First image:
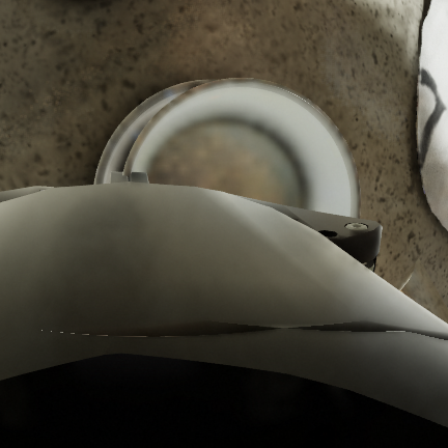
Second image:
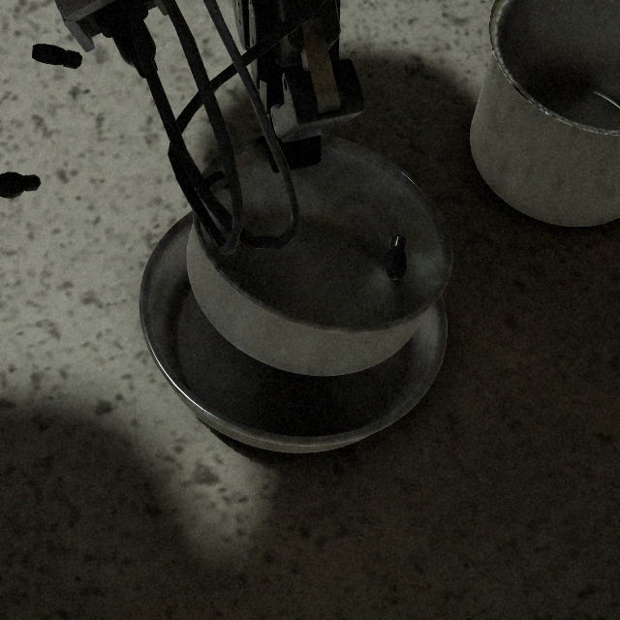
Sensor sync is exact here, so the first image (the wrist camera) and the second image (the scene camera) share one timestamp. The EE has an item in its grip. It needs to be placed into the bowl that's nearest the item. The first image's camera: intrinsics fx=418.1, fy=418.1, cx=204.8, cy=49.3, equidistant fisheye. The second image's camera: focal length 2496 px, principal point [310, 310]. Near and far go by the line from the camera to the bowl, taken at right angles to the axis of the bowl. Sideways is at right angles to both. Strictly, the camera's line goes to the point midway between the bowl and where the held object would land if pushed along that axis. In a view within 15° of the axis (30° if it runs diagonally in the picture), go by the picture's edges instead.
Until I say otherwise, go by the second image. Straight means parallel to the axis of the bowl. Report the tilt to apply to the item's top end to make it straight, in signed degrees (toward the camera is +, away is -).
+8°

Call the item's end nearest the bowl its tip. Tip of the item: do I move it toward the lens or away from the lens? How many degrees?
Away from the lens, 8°

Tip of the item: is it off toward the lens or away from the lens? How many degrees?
Toward the lens, 8°

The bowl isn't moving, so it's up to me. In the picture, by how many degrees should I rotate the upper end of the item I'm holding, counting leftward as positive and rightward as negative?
5°

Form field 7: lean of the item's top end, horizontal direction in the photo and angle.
Right, 5°
